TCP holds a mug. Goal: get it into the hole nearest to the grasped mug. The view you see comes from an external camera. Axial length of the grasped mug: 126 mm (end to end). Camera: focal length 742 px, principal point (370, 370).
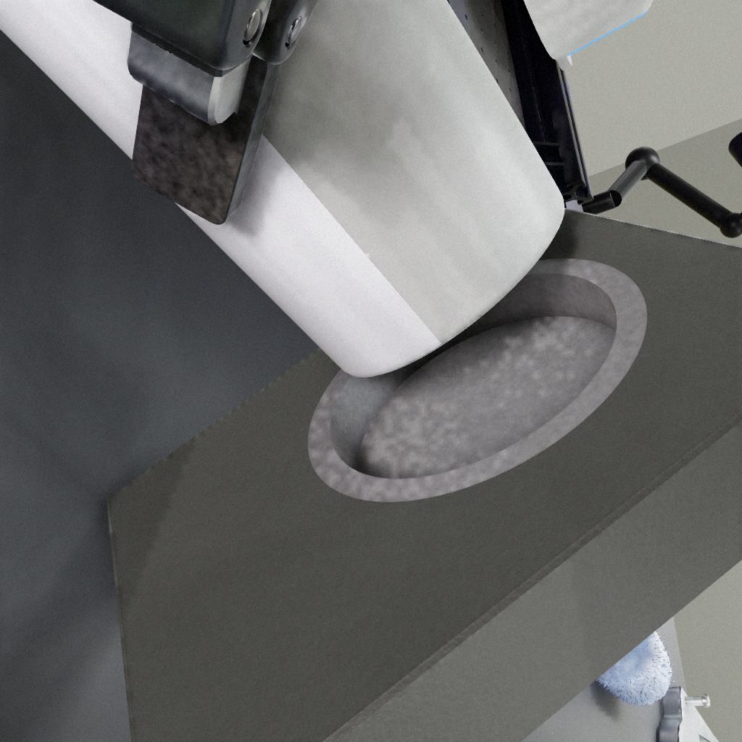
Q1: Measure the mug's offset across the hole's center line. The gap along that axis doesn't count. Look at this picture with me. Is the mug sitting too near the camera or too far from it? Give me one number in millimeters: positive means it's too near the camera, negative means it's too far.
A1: -24 mm

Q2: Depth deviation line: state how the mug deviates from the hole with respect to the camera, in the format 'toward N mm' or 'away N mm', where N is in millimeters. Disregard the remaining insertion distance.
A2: away 24 mm

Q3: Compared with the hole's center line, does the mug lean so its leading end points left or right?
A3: Right

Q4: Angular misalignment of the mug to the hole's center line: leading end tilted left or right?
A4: Right

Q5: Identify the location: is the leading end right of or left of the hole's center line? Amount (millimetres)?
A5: Right, 6 mm

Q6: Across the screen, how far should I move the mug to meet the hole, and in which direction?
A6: 6 mm to the left

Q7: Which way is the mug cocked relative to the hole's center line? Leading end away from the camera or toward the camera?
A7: Toward

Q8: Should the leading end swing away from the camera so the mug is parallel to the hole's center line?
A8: Yes

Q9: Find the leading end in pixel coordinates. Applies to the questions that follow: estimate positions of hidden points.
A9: (449, 285)

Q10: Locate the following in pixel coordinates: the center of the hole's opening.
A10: (463, 365)

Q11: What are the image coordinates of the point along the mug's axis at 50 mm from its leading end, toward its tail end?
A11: (327, 132)

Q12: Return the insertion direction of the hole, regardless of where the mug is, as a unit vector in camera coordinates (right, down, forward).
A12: [0.47, 0.75, 0.47]

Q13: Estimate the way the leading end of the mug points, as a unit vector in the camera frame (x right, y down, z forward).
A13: [0.63, 0.71, 0.33]

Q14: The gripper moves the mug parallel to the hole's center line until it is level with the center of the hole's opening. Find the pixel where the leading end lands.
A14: (464, 312)
